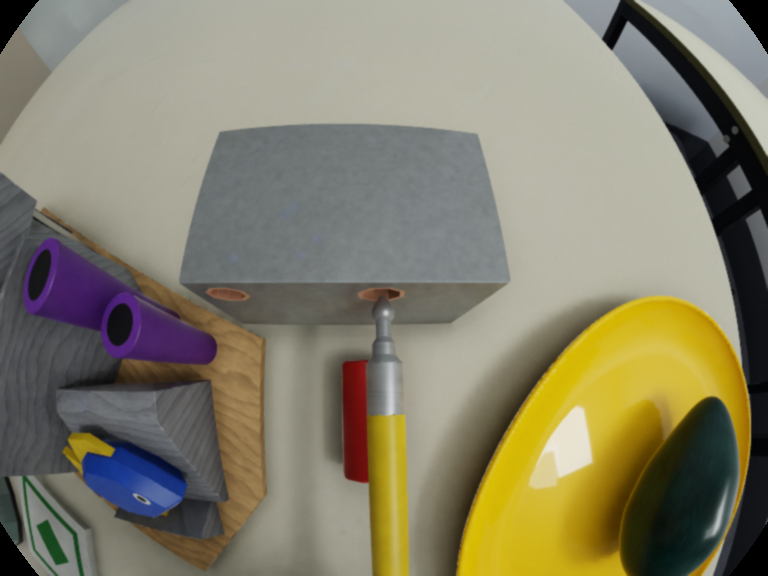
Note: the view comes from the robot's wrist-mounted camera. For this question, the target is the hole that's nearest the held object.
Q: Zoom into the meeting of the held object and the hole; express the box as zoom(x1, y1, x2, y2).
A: zoom(320, 240, 470, 390)
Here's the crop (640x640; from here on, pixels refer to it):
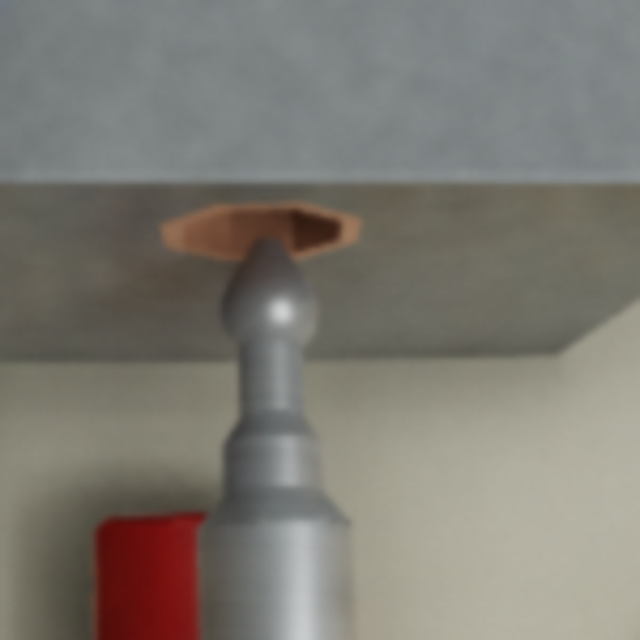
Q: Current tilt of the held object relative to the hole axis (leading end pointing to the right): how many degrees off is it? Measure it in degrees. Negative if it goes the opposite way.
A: 0.2
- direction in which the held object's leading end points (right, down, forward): [-0.03, -0.93, 0.36]
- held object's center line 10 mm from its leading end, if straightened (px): [272, 402]
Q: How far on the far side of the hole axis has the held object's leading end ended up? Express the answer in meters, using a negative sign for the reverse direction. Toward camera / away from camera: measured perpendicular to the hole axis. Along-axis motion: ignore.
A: -0.0005
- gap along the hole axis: 0.0006 m
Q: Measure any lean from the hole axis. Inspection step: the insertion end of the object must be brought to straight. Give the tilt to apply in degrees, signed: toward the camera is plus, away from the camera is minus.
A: 3.4°
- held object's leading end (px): [267, 241]
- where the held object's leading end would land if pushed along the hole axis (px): [266, 231]
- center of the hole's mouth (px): [261, 233]
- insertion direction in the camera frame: [-0.03, -0.95, 0.30]
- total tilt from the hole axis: 3.4°
